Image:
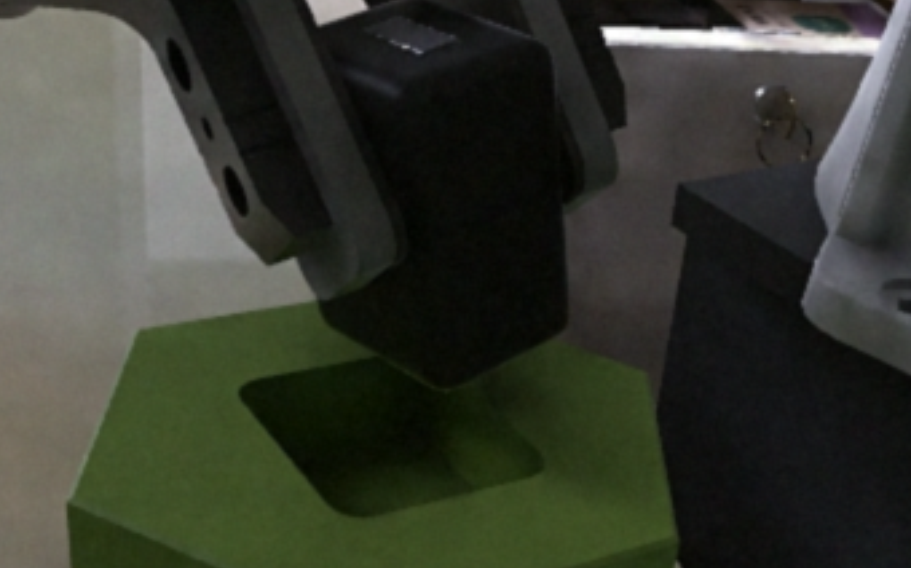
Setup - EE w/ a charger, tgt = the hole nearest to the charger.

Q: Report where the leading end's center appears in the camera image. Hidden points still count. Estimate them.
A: (446, 332)

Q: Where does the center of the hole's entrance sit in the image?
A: (390, 426)

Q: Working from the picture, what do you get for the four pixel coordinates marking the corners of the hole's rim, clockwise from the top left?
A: (227, 384), (428, 346), (558, 470), (344, 524)

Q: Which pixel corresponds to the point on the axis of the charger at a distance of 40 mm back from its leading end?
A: (412, 49)

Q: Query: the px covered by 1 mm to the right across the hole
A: 7.8

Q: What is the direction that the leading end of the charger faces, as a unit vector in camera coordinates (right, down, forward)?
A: [0.03, 0.80, 0.60]

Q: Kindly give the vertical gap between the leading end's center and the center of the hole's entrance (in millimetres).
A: 6 mm

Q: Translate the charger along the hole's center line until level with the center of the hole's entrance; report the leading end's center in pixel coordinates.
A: (443, 368)

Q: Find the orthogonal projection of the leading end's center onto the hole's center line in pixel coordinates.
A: (393, 388)

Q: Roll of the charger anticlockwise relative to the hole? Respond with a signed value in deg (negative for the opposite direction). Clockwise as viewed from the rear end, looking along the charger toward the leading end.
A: 10.3

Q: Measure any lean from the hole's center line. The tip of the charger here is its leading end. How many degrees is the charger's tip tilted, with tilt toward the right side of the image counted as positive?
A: 10.1°

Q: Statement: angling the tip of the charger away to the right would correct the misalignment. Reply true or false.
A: false

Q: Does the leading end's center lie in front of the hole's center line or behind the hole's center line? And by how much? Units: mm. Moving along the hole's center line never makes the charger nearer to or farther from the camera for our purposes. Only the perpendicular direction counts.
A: behind, 16 mm

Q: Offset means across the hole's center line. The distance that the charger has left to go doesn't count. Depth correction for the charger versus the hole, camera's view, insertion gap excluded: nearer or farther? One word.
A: nearer

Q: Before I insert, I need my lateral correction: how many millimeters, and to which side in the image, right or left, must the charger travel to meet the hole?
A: 6 mm, left

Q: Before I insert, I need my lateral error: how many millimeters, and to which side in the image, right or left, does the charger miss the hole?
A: 6 mm, right

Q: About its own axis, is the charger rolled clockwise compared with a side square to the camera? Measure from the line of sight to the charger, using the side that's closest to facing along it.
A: no
